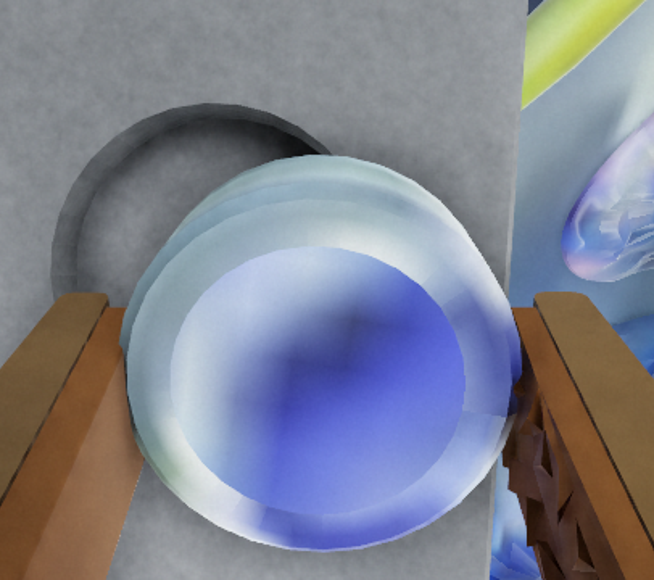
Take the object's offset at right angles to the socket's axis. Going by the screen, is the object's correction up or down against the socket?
The correction is up on the screen.
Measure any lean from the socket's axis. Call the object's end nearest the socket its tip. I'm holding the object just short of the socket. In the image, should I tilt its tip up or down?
Down
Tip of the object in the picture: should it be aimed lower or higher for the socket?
lower
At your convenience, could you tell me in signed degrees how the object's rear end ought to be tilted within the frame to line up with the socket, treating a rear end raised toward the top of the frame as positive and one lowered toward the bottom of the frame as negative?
+17°
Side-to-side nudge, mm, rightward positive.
-10.7 mm
